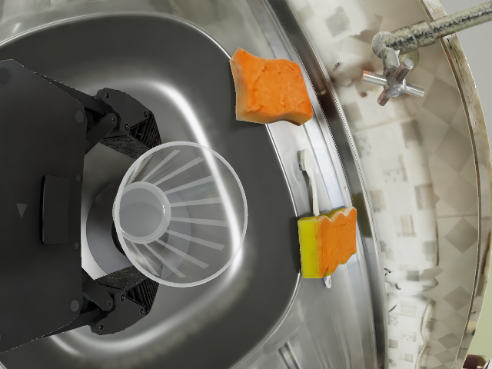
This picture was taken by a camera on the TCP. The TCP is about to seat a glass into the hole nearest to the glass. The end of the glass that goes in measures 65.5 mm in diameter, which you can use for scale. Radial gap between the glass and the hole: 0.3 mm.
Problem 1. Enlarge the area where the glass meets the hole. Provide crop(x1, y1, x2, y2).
crop(50, 110, 220, 280)
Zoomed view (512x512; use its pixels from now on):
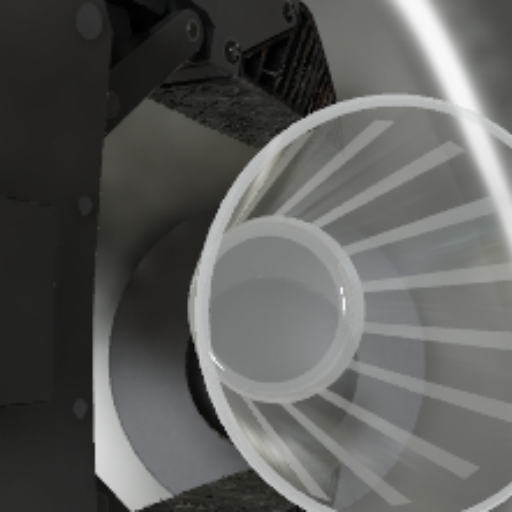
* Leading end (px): (271, 309)
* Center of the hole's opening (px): (273, 367)
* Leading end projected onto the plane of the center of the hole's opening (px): (270, 309)
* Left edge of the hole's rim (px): (185, 364)
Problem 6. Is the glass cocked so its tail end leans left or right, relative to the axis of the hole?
Right
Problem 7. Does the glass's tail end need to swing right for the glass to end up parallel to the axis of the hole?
No
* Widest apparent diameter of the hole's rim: 180 px
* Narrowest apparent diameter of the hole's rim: 171 px
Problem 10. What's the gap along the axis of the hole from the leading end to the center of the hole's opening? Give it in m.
Hard to tell from nearly end-on: about 0.0000 to 0.0170 m. A look from the side would settle it.
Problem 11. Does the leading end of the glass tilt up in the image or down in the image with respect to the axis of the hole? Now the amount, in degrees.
0°
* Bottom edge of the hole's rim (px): (275, 456)
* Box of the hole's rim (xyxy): [185, 276, 358, 456]
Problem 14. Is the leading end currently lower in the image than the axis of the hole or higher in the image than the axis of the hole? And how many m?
Higher, 0.0210 m
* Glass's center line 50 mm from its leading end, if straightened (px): (299, 309)
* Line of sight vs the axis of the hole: 11°
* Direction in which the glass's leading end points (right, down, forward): [-0.63, 0.10, 0.77]
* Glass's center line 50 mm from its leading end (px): (309, 311)
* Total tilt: 4°
